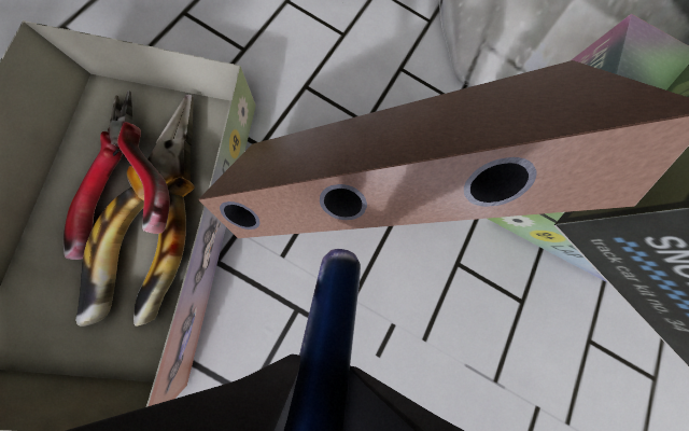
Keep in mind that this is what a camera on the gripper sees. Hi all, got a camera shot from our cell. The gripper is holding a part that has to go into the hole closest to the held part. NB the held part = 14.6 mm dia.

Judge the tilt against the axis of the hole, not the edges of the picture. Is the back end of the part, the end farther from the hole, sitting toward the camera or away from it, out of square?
Away from it
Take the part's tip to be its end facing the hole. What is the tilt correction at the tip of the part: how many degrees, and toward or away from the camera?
5° away from the camera
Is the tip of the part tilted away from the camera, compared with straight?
No
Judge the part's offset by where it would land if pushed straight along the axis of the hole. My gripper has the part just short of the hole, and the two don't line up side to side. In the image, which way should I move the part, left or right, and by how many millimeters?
Left, 4.1 mm
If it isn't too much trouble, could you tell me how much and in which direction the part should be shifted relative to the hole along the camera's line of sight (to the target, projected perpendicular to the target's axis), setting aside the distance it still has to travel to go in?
7.4 mm toward the camera
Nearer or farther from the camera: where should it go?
nearer
